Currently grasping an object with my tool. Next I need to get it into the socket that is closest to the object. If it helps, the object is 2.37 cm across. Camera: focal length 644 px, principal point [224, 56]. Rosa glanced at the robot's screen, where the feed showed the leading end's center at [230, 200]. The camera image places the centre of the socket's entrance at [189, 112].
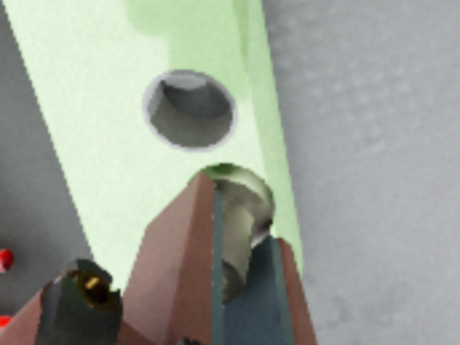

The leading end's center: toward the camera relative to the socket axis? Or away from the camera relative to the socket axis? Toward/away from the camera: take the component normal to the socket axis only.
away
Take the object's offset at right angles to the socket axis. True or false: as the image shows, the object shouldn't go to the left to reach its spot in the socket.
False
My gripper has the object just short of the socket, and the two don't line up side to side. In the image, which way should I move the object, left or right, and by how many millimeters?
Left, 18.2 mm
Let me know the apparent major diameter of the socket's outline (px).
89
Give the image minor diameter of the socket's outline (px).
72
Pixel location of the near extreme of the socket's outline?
[199, 76]
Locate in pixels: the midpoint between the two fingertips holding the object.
[219, 244]
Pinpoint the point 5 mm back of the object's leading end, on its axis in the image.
[226, 213]
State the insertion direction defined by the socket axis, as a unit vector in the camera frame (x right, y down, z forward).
[0.17, -0.47, 0.87]
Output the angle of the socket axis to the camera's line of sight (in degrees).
36
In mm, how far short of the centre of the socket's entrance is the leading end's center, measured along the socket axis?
28.7 mm
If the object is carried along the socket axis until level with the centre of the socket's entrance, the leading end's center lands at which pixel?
[245, 136]
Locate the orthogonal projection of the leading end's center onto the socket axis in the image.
[165, 172]
